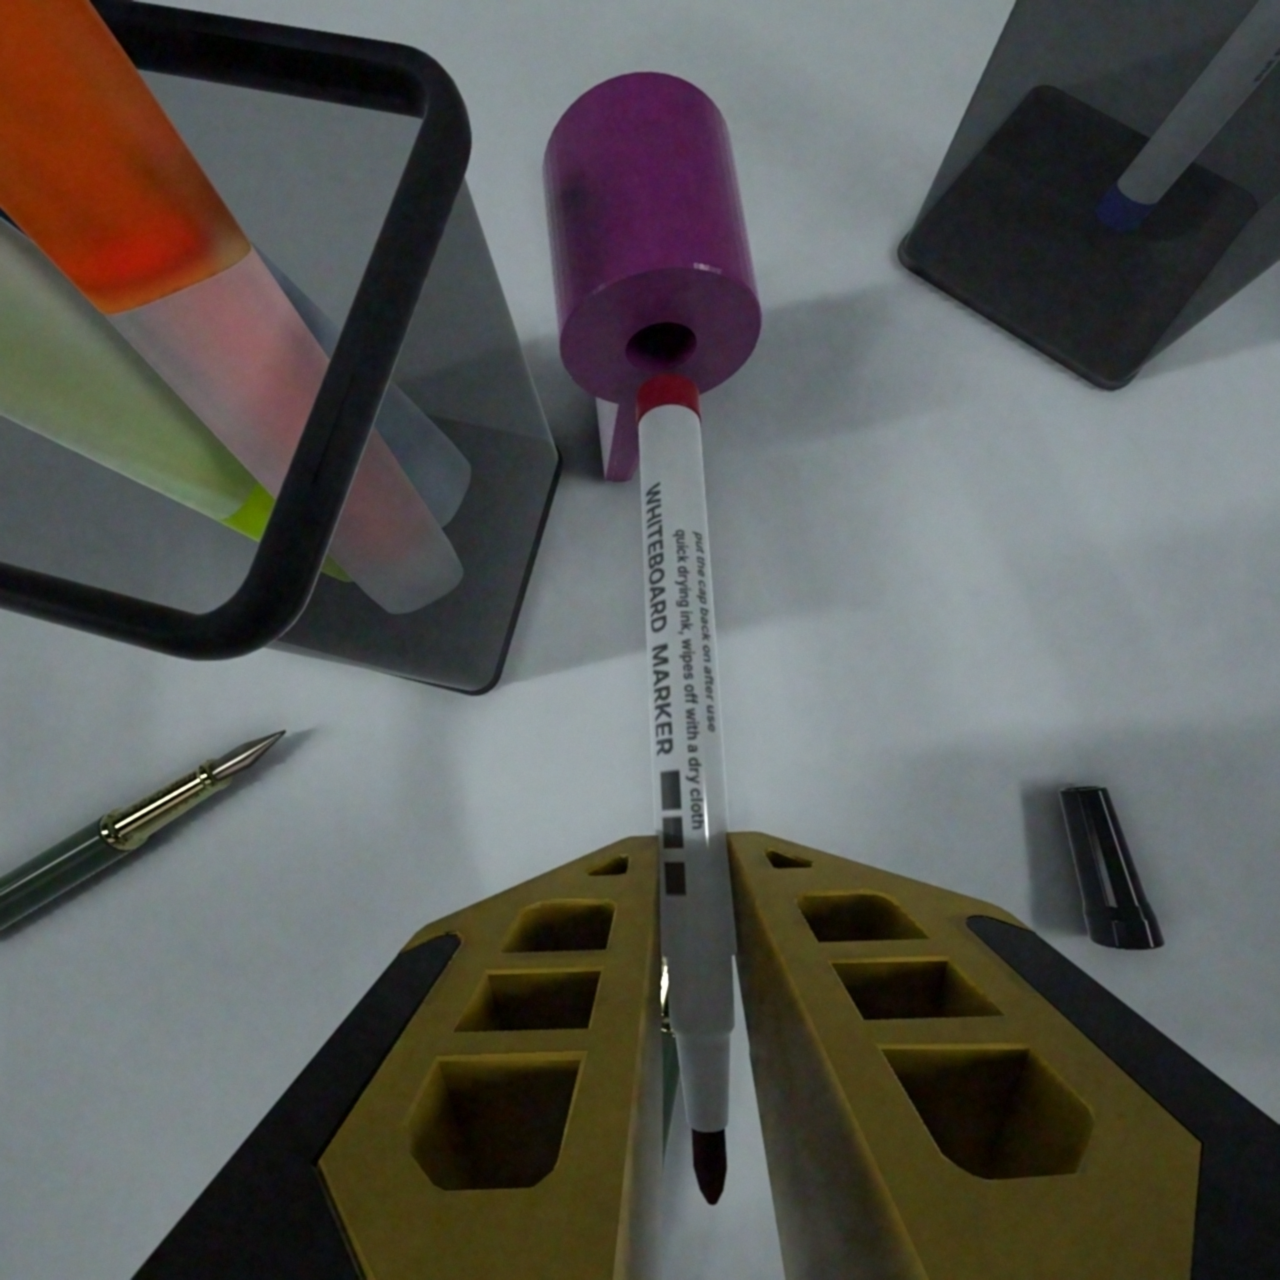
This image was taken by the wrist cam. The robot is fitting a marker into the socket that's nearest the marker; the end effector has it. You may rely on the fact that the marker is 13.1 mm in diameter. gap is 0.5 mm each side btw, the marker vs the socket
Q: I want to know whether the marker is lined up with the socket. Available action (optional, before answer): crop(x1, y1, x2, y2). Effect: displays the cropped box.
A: crop(480, 250, 900, 670)
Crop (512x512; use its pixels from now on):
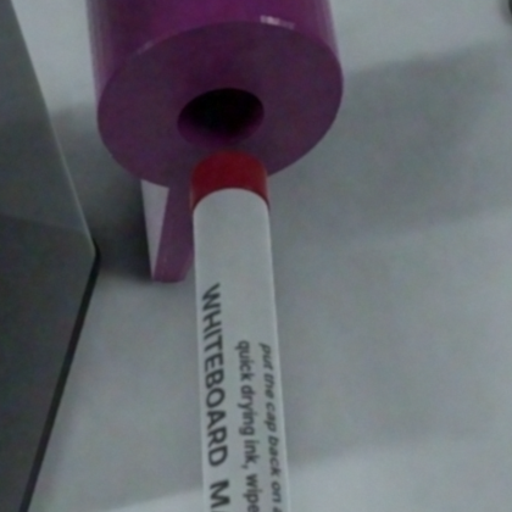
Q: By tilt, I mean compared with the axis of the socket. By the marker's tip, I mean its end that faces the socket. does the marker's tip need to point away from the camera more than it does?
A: no
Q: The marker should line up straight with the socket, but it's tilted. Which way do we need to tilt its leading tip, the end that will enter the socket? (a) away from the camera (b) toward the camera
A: b
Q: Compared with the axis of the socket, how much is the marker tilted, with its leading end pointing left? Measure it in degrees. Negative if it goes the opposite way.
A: -4
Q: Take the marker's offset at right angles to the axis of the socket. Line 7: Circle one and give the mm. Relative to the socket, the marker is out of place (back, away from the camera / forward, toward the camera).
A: Back, away from the camera, 7 mm
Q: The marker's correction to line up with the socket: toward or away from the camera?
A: Toward
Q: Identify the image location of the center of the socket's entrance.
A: (220, 120)
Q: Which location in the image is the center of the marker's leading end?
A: (228, 179)
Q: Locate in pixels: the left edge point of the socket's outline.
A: (177, 128)
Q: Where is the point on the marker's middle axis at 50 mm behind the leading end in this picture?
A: (243, 455)
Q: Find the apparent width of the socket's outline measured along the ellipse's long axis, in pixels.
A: 88 px
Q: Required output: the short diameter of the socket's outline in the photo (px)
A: 58 px
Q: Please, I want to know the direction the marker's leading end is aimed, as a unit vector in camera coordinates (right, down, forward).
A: [-0.03, -0.94, 0.33]
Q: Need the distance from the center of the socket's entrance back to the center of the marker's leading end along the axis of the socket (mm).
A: 6 mm
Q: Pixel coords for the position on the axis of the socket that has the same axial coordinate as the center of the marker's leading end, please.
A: (225, 153)
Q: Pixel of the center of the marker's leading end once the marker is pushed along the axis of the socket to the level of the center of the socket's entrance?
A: (224, 147)
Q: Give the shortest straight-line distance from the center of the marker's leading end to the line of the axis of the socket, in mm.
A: 7 mm
